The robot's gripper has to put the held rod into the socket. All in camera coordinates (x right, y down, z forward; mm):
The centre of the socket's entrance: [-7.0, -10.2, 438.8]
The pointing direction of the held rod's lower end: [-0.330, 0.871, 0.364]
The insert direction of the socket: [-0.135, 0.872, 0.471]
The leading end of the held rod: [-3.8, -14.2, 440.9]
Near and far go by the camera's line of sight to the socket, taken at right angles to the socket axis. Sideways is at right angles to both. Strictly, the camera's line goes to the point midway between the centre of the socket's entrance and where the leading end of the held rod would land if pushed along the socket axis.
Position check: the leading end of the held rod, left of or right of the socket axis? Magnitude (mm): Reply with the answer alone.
2.7 mm right
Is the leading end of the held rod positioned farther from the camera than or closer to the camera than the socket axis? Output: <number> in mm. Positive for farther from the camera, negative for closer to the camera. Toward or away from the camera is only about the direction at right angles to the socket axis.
3.9
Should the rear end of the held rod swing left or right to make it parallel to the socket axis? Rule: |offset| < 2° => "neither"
Left
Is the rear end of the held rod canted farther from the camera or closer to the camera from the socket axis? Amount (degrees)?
6° farther
